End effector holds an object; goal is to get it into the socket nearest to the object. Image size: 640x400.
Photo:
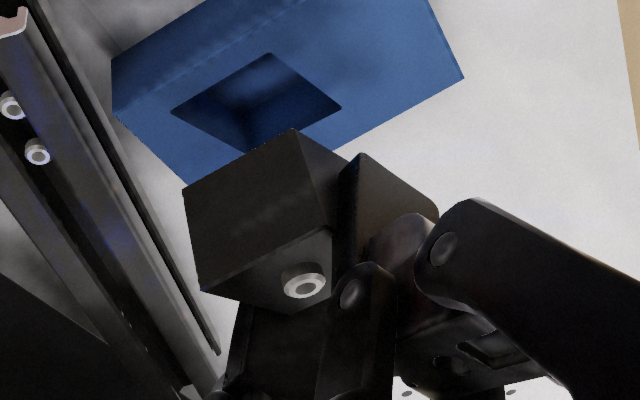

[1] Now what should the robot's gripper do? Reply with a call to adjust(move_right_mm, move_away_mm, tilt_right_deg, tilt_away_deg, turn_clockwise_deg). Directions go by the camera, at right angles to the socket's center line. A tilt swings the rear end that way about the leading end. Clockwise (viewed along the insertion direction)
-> adjust(-0.1, 0.8, -2, -6, 0)
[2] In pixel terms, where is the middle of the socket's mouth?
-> (258, 110)
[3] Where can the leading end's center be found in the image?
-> (276, 179)
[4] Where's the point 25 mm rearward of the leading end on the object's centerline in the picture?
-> (305, 278)
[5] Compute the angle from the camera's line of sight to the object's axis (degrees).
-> 51°
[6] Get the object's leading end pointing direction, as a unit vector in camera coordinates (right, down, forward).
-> [-0.26, -0.76, 0.60]
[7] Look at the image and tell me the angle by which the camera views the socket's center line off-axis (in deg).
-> 39°
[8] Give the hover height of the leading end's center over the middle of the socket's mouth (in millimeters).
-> 25 mm
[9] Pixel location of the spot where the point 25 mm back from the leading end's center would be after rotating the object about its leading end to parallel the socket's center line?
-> (300, 271)
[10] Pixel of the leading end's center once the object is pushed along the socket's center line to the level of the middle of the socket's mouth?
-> (258, 107)
